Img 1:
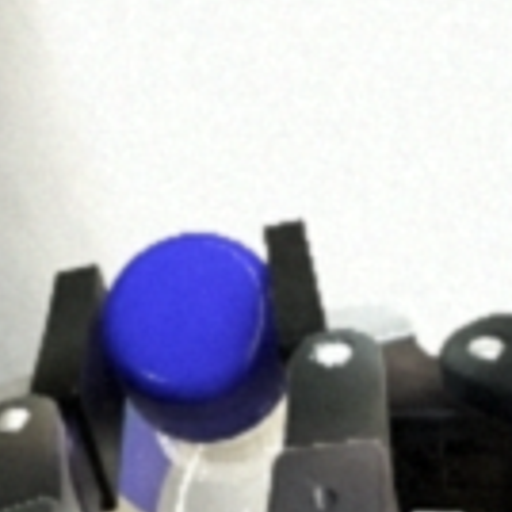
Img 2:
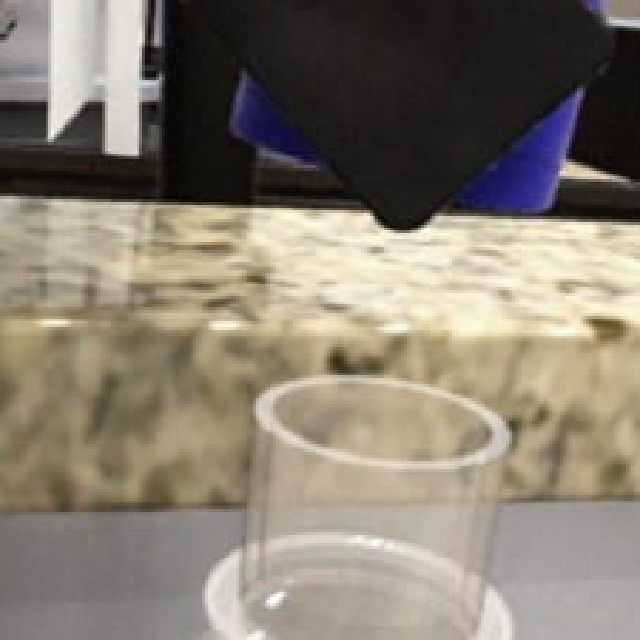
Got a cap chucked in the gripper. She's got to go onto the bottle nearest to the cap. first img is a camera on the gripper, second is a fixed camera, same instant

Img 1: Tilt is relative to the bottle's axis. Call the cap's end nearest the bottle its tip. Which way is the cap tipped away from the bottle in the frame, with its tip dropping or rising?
dropping
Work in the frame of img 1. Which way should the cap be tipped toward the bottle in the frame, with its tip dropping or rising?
rising
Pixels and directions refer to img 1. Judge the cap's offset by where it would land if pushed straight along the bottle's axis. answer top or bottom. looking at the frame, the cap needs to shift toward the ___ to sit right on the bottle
top
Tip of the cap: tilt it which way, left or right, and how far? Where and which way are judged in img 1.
4° to the left
